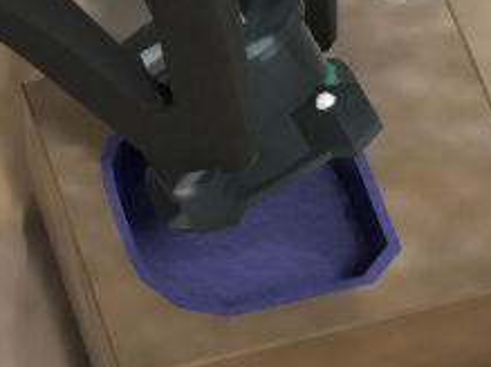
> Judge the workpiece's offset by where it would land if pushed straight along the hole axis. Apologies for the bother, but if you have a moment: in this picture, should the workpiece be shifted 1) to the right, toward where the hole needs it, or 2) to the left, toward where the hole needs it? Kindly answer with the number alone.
2

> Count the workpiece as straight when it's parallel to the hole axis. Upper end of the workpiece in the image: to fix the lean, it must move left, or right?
right

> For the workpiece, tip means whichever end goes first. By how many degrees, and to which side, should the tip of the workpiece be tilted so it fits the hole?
26° to the left

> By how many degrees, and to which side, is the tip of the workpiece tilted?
26° to the right

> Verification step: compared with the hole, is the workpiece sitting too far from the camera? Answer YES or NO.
NO

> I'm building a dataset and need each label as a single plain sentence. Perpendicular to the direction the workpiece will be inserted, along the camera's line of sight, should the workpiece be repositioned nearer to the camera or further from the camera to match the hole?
It should be repositioned further from the camera.

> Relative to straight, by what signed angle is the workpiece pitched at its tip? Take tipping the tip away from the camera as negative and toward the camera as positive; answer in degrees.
+25°
